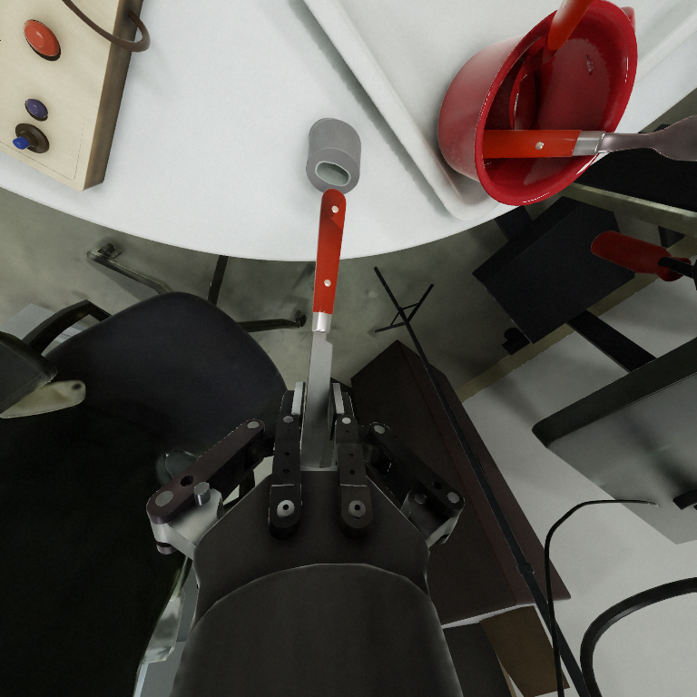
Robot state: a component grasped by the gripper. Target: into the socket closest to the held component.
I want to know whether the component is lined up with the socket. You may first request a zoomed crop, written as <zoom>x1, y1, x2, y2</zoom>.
<zoom>260, 160, 420, 320</zoom>
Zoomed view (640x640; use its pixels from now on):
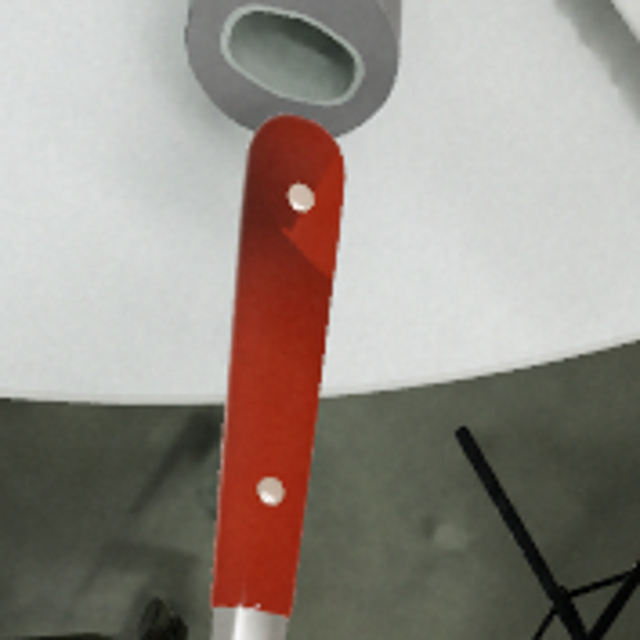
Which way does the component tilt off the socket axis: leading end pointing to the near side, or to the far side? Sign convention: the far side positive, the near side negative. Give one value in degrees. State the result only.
-14
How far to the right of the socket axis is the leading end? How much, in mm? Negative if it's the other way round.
2.4
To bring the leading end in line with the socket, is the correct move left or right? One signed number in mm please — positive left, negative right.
2.4
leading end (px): (300, 120)
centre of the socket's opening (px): (292, 57)
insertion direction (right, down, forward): [0.06, -0.96, 0.28]
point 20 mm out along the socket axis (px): (284, 148)
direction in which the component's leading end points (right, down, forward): [0.10, -0.99, 0.04]
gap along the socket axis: 14.1 mm
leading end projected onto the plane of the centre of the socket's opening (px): (306, 57)
